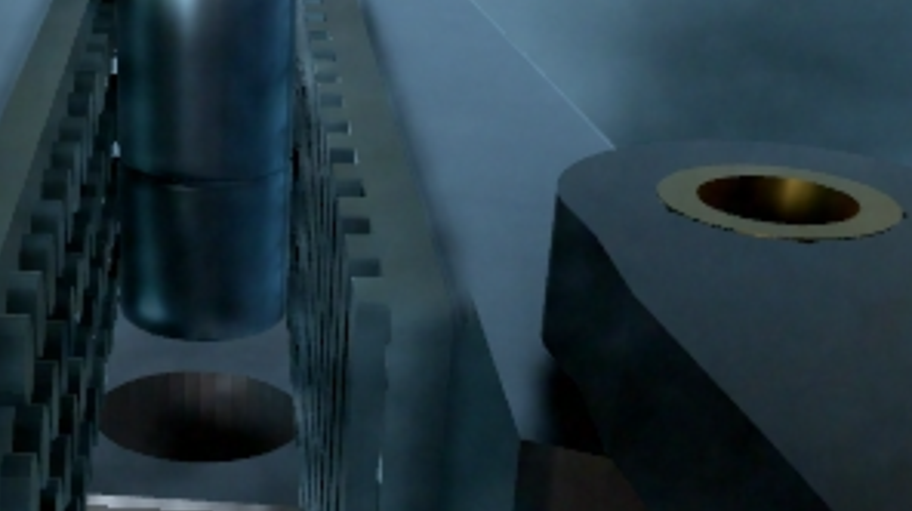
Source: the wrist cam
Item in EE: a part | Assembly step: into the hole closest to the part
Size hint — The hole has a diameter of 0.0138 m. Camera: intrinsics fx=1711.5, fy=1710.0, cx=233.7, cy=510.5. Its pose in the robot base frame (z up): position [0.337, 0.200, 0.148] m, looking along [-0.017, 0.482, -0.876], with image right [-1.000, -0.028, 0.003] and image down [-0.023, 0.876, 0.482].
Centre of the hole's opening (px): (199, 414)
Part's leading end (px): (203, 310)
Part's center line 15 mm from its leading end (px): (205, 82)
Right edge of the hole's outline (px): (305, 416)
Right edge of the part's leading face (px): (286, 311)
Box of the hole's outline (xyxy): [93, 371, 304, 462]
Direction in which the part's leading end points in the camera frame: [-0.02, 0.87, 0.49]
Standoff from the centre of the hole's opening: 6.0 mm
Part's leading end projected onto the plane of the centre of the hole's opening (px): (201, 393)
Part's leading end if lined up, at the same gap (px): (201, 329)

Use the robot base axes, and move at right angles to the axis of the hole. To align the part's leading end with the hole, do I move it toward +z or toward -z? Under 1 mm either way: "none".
+z

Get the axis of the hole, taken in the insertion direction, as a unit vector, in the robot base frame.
[0.00, 1.00, 0.00]

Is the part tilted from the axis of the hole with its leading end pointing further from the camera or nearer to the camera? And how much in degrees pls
Further, 0.3°

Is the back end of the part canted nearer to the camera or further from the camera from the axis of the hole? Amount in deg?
Nearer, 0.3°

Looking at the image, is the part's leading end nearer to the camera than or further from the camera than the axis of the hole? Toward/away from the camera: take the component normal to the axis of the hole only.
Further

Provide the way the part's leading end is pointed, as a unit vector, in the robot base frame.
[-0.01, 1.00, 0.00]
